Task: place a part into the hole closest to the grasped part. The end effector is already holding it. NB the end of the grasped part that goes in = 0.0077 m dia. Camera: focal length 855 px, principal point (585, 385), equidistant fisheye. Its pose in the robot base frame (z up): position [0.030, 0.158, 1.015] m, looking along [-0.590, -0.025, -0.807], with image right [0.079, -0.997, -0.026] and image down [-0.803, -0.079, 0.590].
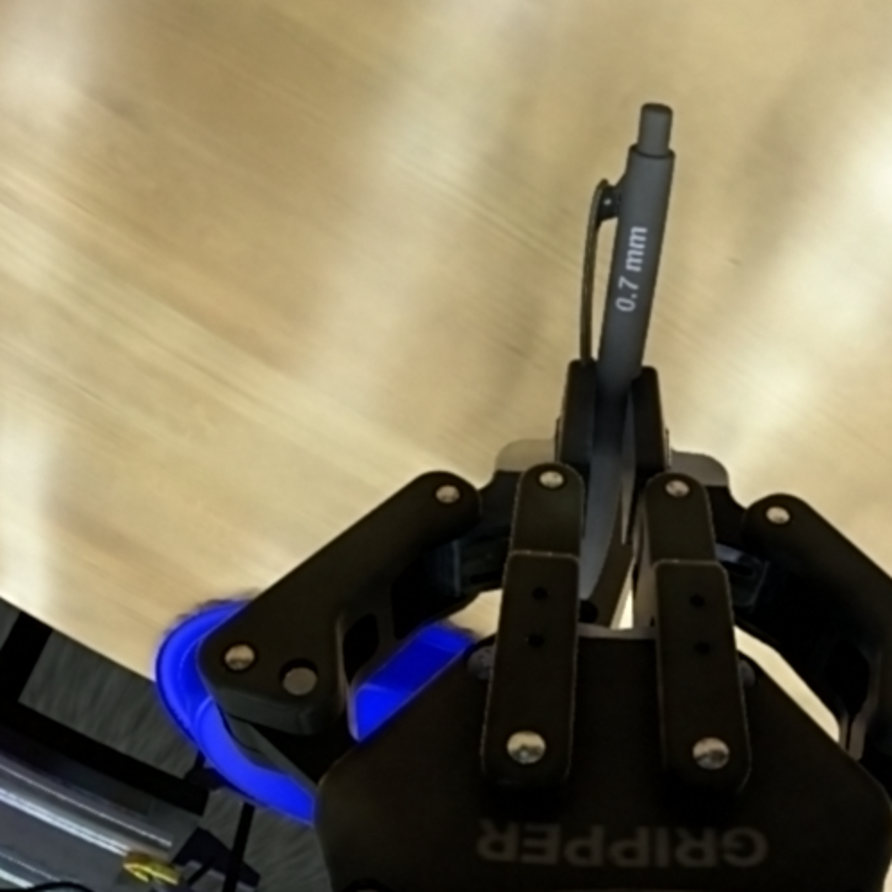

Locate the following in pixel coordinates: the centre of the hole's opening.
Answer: (581, 612)
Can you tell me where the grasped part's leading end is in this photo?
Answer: (582, 593)
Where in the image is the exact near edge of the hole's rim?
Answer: (579, 626)
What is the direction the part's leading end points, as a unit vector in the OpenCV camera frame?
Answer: [-0.09, 0.81, 0.58]
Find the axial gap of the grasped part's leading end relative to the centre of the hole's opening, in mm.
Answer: 7.8 mm
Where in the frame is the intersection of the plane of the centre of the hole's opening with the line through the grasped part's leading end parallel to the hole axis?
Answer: (580, 611)
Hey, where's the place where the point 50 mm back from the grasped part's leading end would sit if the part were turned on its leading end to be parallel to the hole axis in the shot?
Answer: (601, 461)
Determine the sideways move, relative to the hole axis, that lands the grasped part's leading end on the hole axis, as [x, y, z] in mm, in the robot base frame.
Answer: [0.0, -0.2, 0.6]
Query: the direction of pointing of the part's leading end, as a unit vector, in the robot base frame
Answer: [-1.00, 0.01, 0.01]
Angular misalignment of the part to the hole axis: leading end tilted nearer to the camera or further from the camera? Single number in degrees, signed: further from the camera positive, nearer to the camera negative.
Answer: 0
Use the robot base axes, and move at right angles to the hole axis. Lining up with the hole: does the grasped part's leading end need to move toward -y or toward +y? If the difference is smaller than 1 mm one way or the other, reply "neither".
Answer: neither
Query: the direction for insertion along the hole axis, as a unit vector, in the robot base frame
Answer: [-1.00, 0.01, 0.00]
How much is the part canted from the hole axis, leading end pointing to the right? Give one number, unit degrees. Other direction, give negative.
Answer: 0
